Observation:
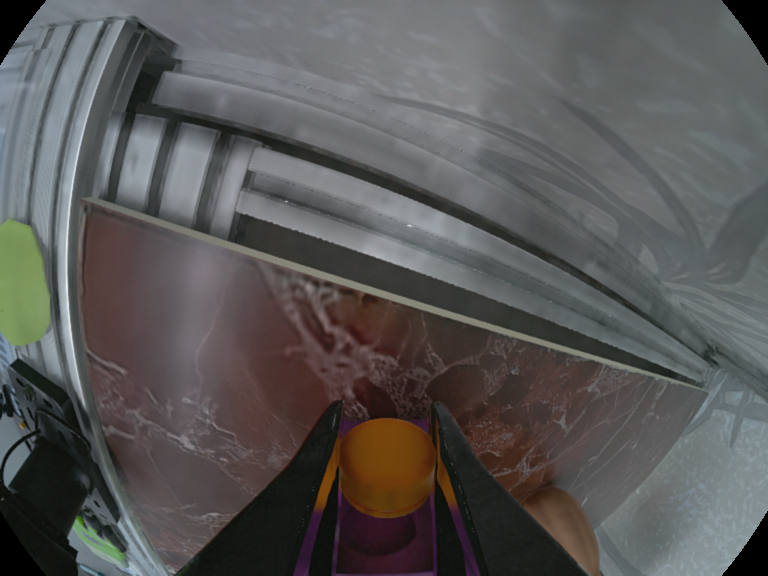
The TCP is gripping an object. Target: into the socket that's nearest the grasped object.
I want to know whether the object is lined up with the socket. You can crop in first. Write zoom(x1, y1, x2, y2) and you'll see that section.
zoom(290, 376, 490, 576)
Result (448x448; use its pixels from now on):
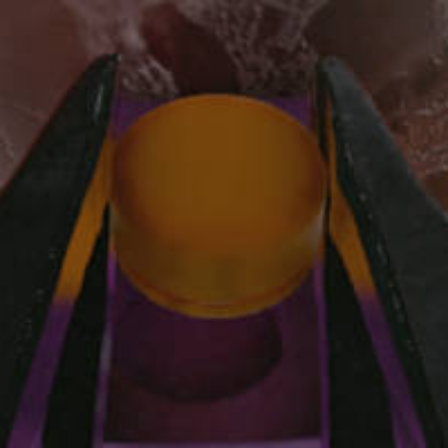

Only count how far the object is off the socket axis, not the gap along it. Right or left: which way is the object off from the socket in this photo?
It's off to the right.

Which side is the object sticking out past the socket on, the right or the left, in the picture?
right

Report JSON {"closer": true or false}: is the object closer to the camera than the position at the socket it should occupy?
{"closer": false}

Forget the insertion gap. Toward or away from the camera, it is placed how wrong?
Too far away from the camera
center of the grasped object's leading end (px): x=216, y=234
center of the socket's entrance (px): x=195, y=323
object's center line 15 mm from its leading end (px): x=217, y=173
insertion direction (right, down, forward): [-0.01, 0.94, 0.34]
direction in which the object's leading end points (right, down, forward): [-0.01, 0.95, 0.31]
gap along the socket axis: 24.7 mm
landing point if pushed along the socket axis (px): x=214, y=308
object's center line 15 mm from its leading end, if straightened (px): x=217, y=175
